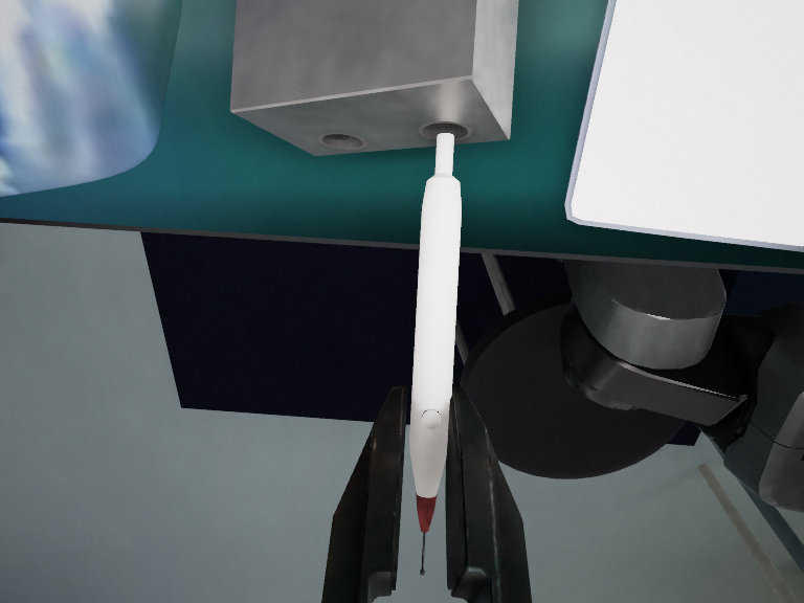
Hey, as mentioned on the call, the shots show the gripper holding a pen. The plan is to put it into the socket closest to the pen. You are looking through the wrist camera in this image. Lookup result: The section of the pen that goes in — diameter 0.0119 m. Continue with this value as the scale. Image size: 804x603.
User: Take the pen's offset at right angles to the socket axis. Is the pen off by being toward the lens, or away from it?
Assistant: Away from the lens, 2.1 mm.
